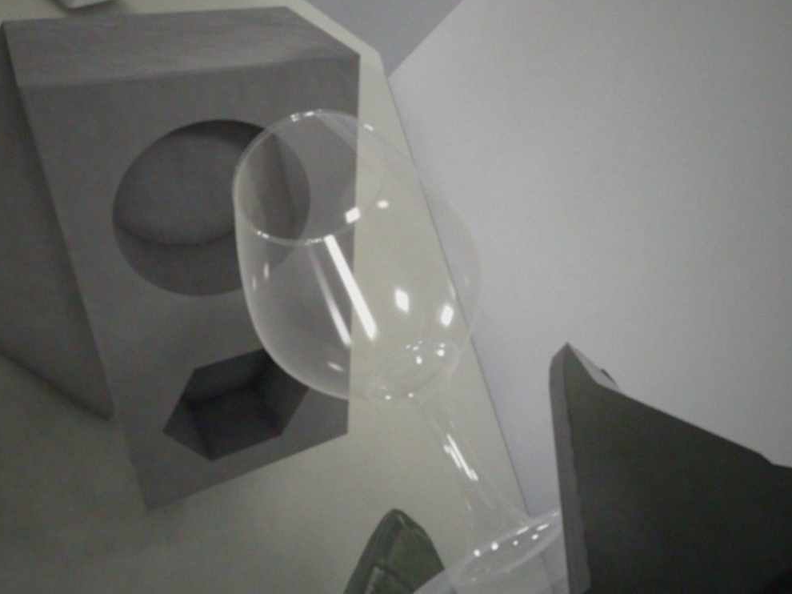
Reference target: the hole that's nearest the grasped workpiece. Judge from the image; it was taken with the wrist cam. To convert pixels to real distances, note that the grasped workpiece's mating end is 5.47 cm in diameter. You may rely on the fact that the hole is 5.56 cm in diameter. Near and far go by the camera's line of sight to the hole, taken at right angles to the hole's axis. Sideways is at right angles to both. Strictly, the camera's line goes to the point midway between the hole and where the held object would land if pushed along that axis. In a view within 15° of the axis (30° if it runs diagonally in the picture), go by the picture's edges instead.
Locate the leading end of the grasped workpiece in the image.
(312, 181)
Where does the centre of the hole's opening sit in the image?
(219, 214)
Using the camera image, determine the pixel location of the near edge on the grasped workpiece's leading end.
(272, 123)
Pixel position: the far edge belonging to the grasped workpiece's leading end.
(345, 228)
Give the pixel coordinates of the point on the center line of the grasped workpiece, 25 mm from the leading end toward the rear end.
(342, 237)
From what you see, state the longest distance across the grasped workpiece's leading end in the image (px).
161
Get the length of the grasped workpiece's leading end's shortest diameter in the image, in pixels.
126
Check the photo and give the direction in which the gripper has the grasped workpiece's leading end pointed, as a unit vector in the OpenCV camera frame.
[-0.40, -0.68, 0.61]
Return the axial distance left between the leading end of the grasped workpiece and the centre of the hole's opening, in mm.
8
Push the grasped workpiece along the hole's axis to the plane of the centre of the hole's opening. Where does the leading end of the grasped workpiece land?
(302, 170)
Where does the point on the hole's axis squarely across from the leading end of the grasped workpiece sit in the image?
(227, 227)
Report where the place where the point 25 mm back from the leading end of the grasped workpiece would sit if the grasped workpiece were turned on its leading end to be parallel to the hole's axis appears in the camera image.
(351, 223)
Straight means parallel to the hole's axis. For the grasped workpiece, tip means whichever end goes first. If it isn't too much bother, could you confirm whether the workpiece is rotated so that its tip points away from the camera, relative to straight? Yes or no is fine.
No
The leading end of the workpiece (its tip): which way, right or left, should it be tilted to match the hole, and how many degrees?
Left, 9°
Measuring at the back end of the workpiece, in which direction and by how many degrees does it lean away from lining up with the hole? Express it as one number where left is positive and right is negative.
+9°
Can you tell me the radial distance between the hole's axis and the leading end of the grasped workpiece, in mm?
27
